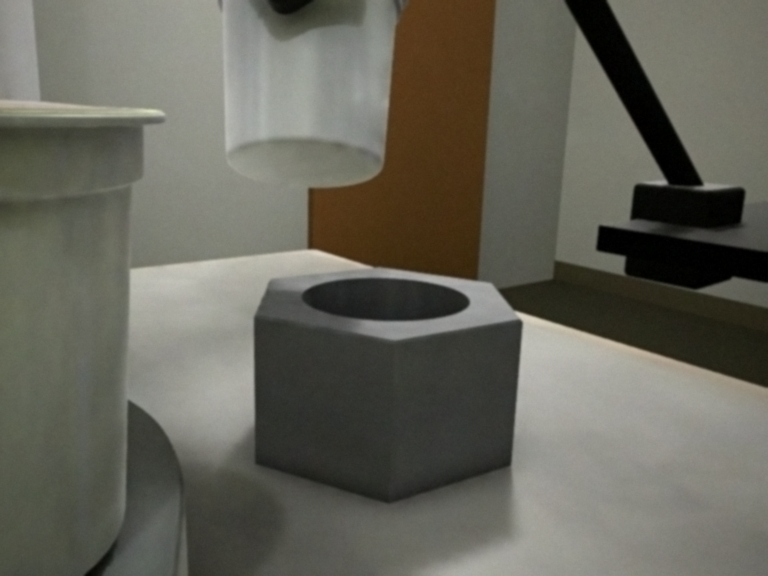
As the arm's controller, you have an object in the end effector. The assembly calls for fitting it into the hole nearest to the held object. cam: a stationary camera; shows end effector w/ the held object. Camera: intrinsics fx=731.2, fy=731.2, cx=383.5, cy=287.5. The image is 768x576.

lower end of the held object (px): (305, 167)
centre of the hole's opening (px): (385, 297)
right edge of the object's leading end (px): (383, 169)
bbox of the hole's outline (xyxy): [301, 277, 469, 321]
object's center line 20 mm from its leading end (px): (308, 85)
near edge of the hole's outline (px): (390, 321)
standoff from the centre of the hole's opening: 29 mm
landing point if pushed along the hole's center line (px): (304, 290)
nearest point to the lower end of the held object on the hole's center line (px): (390, 171)
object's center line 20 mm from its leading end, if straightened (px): (306, 77)

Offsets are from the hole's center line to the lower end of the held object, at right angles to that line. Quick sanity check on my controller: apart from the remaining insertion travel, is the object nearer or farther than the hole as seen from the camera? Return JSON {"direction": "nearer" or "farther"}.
{"direction": "farther"}

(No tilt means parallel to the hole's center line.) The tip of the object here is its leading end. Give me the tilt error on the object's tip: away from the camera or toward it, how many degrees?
Toward the camera, 22°

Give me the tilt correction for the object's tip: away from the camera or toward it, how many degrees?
Away from the camera, 22°

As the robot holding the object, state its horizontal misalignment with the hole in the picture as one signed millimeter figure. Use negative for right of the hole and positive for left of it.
+19 mm

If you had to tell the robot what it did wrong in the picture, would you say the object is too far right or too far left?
I'd say it's too far left.
